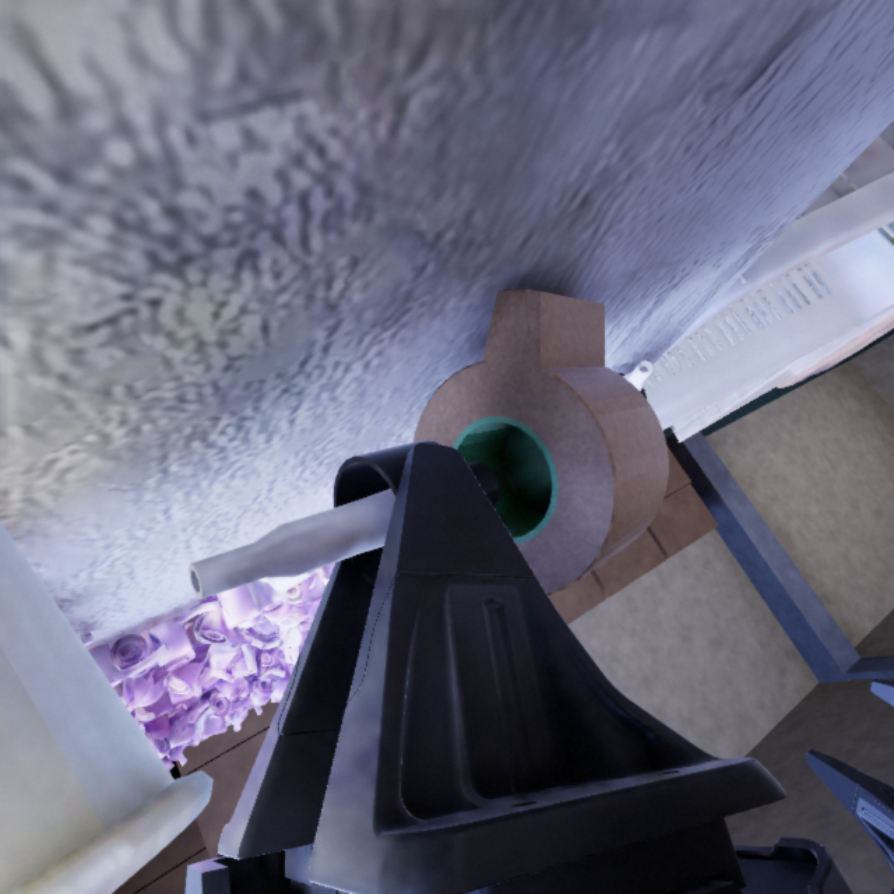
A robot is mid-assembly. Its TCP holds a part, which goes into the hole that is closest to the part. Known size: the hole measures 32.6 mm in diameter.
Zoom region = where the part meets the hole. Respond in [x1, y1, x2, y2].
[110, 230, 610, 730]
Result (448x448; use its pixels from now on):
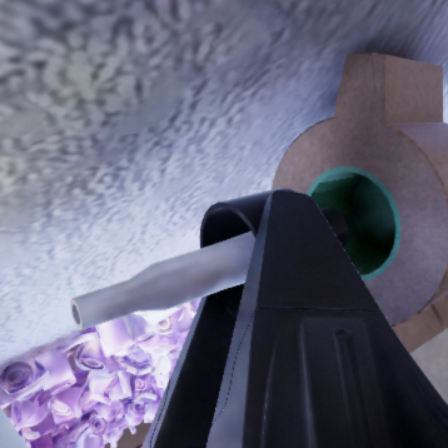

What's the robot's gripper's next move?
Swing the part's tail end 11 degrees towards the camera, pivoting on its leading end. Then push it straight in.
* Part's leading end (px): (331, 229)
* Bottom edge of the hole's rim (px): (364, 275)
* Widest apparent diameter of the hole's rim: 106 px
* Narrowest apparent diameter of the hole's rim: 86 px
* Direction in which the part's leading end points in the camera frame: [0.74, -0.19, 0.64]
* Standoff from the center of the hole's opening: 8.9 mm
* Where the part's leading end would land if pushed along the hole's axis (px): (348, 224)
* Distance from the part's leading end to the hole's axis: 0.1 mm
